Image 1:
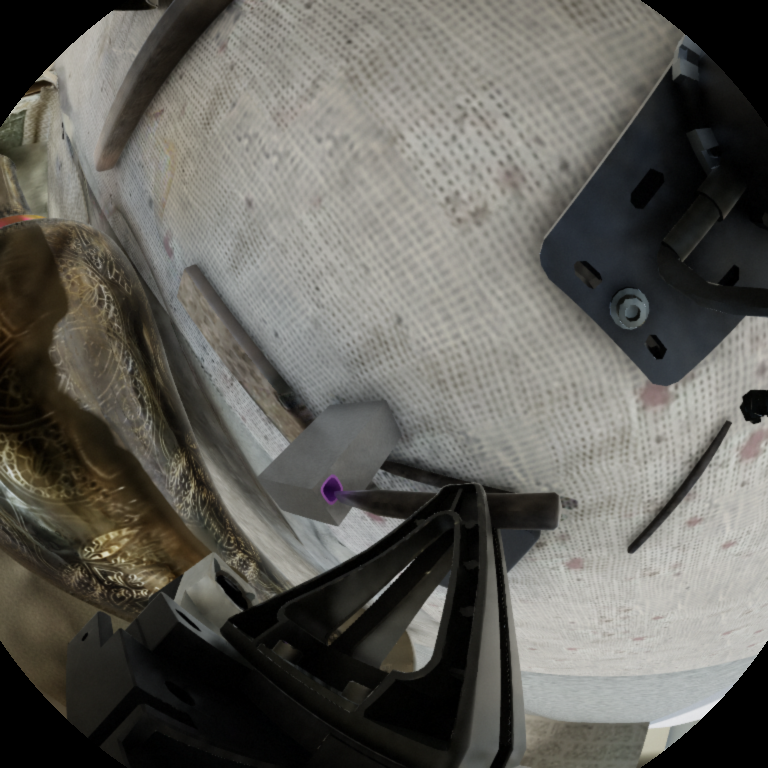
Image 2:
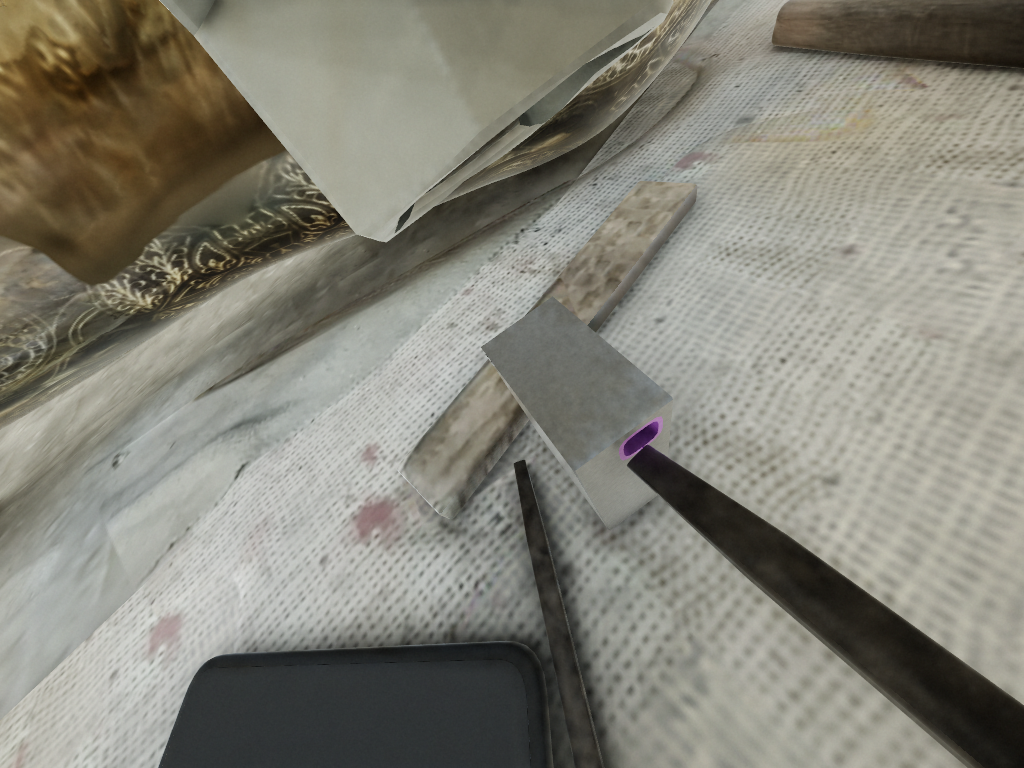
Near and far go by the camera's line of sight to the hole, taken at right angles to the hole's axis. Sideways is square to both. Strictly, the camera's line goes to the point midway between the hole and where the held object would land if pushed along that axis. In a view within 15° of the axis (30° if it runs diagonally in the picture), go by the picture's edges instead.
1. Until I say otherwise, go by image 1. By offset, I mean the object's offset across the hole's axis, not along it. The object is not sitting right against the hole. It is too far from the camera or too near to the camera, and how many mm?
Too far from the camera, by 2.0 mm.
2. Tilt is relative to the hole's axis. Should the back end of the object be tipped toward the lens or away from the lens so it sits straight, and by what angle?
Away from the lens, 9°
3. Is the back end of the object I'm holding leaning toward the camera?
Yes.
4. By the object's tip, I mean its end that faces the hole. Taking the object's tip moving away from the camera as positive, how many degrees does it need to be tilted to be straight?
-9°
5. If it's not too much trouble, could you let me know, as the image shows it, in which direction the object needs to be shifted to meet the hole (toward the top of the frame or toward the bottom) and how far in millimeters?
Toward the top of the frame, 2.8 mm
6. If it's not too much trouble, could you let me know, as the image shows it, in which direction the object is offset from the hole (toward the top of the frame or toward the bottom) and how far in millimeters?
Toward the bottom of the frame, 2.8 mm
